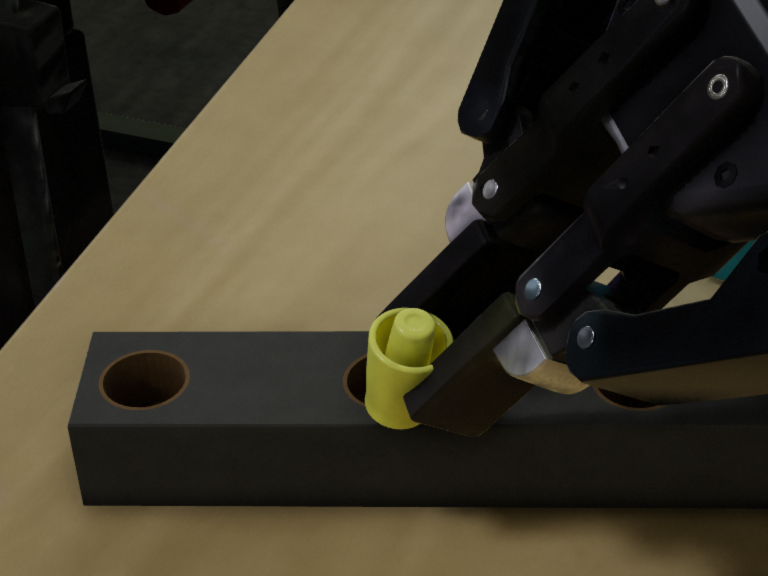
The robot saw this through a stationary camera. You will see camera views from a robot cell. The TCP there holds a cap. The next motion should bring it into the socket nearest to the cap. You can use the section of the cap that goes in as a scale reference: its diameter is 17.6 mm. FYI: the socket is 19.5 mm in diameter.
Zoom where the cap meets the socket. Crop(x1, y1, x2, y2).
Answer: crop(260, 280, 530, 550)
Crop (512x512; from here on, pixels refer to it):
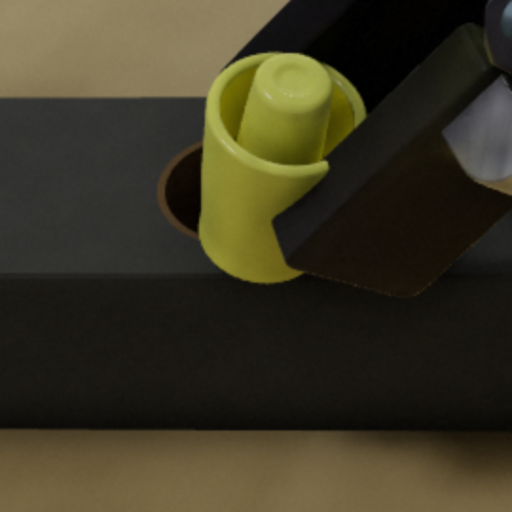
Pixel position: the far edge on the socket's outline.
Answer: [241, 137]
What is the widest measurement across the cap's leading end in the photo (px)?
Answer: 125
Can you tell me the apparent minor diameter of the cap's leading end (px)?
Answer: 96
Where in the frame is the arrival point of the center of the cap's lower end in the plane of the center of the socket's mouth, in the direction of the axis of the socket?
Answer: [261, 261]
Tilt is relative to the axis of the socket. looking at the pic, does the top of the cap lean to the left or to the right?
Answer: right
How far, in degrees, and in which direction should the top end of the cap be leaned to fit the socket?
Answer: 10° to the left
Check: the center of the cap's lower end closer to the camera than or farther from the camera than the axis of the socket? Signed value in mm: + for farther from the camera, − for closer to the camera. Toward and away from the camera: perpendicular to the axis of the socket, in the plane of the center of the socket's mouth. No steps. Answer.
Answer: -13
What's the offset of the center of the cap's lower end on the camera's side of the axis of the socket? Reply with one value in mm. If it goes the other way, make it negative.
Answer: 13
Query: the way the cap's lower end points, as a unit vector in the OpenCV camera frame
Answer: [-0.13, 0.66, 0.73]
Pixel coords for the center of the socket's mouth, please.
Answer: [244, 188]
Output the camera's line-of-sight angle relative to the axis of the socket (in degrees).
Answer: 49
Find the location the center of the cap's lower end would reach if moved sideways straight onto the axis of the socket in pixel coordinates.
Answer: [242, 161]
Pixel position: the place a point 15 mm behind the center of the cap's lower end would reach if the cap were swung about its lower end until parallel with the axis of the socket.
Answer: [255, 137]
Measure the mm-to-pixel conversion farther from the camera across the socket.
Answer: 5.4
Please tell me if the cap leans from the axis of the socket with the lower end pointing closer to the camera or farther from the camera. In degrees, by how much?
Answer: 10 deg farther
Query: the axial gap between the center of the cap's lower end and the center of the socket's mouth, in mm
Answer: 4
